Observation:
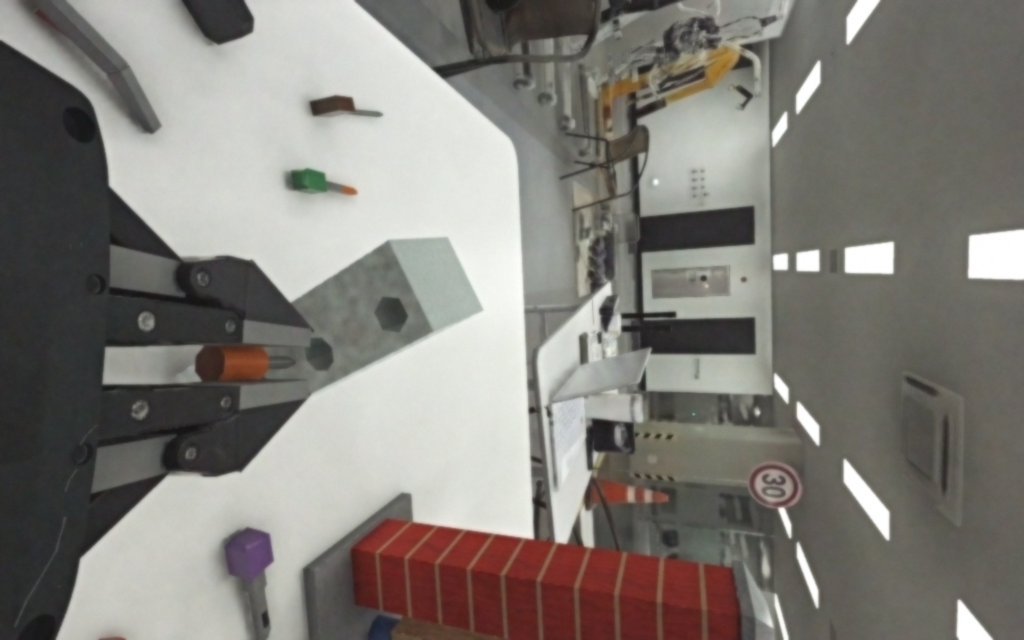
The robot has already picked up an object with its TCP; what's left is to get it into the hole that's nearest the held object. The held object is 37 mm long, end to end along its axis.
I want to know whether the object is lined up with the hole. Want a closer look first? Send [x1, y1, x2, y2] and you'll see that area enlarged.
[170, 290, 350, 470]
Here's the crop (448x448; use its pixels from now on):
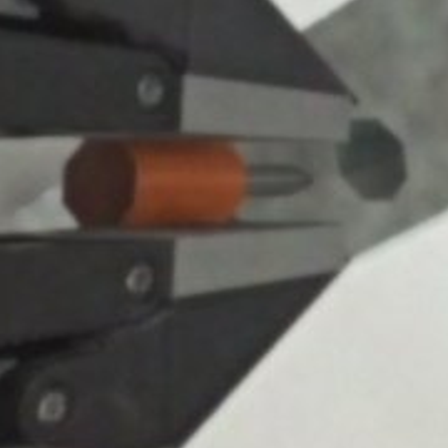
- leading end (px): (309, 179)
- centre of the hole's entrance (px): (371, 160)
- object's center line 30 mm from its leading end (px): (145, 182)
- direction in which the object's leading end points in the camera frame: [0.27, 0.07, 0.96]
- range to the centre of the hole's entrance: 19.7 cm
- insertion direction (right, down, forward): [0.33, -0.19, 0.92]
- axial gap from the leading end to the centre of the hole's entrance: 3.8 mm
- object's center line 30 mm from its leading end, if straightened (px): (136, 240)
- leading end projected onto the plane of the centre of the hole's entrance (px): (327, 173)
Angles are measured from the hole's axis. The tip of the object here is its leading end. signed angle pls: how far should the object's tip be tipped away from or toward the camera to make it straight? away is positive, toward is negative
-8°
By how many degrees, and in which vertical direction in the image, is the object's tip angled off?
13° down
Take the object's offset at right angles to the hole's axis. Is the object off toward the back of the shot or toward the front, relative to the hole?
Toward the back
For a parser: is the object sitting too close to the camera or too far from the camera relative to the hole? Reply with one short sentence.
It is too far from the camera.
